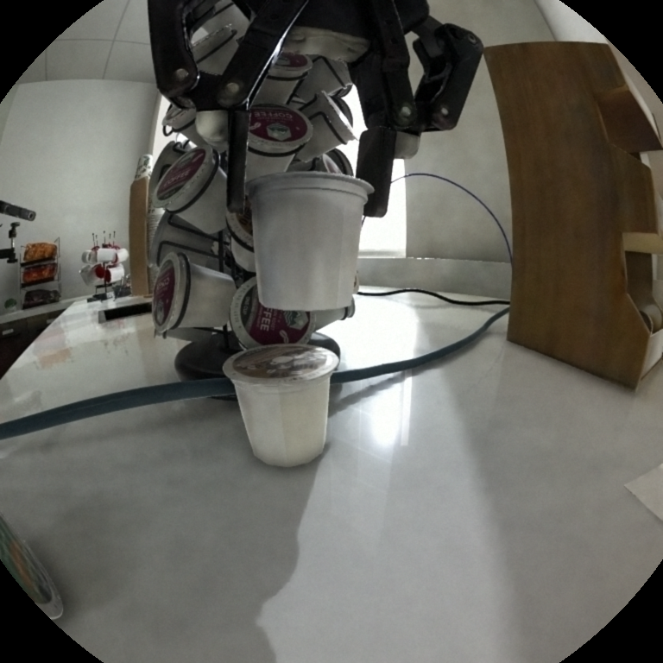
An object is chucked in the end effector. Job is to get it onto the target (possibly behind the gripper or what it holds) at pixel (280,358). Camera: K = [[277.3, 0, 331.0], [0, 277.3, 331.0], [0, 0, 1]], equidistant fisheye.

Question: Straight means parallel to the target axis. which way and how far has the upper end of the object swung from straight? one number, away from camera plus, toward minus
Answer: -2.2°
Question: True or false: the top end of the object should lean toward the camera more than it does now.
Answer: False
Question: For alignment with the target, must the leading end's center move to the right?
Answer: no
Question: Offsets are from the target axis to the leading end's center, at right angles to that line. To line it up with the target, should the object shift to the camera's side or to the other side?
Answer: the other side
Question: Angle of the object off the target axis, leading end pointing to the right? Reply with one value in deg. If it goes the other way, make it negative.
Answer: -1.8
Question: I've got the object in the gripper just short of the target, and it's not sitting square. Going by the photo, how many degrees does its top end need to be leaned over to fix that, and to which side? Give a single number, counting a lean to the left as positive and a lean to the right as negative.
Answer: 1.8°
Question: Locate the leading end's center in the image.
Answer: [306, 302]
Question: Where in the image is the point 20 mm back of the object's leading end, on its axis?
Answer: [306, 251]
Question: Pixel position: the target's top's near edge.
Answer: [278, 382]
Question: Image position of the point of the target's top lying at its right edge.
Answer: [337, 354]
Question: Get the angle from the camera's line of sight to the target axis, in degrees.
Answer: 70.8
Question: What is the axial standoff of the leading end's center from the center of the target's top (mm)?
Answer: 24.4
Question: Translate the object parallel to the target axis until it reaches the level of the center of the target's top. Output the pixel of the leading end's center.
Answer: [308, 360]
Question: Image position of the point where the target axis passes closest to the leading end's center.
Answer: [277, 302]
